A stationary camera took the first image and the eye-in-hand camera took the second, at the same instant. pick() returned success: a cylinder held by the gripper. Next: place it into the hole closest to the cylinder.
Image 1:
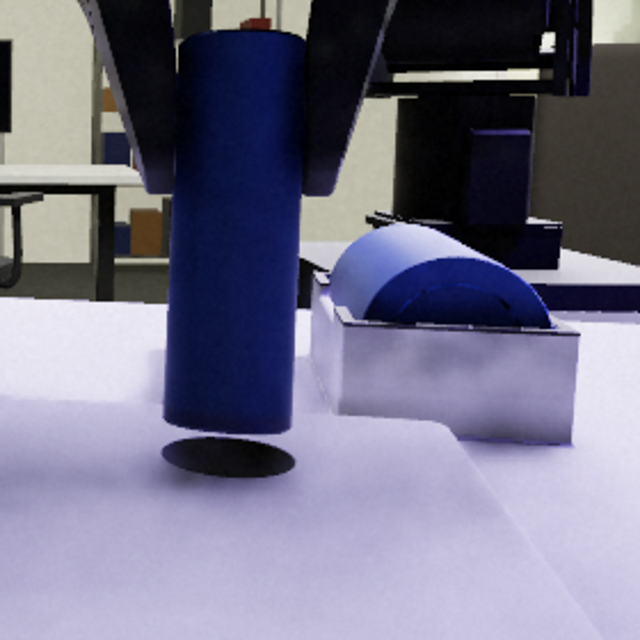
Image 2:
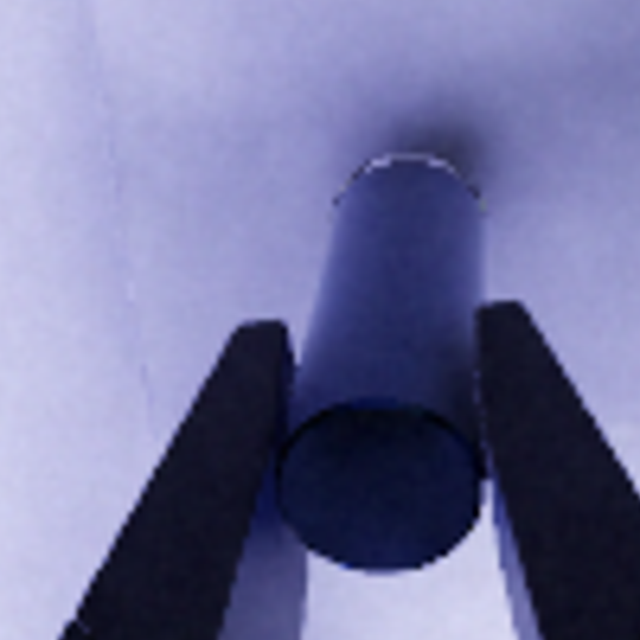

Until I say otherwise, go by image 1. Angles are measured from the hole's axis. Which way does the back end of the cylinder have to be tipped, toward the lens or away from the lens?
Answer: Toward the lens
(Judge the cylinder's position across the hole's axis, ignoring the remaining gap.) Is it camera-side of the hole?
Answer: Yes.
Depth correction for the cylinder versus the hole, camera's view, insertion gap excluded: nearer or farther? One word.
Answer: farther
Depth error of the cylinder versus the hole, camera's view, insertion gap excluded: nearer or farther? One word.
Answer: nearer
